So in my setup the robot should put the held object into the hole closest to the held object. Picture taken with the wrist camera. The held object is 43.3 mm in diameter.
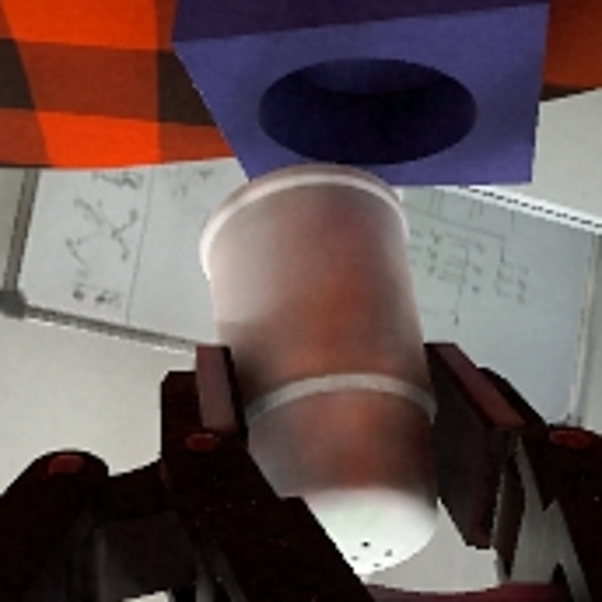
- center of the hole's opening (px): (362, 118)
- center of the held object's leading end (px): (301, 237)
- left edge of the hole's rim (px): (256, 113)
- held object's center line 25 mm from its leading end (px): (316, 329)
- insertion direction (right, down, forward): [0.15, -0.96, 0.21]
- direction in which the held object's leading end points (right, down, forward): [0.00, -0.82, 0.58]

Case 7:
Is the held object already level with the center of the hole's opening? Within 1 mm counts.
no
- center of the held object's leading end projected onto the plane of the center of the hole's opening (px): (314, 124)
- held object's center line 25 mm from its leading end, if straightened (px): (288, 349)

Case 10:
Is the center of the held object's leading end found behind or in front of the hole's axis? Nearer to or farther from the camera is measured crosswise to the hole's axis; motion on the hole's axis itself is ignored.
behind

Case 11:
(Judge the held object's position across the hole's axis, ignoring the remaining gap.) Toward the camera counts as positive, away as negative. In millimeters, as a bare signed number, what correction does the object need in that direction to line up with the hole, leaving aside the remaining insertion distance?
3.7

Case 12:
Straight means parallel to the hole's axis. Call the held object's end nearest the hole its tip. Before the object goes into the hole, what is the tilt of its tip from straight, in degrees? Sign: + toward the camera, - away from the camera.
-21°
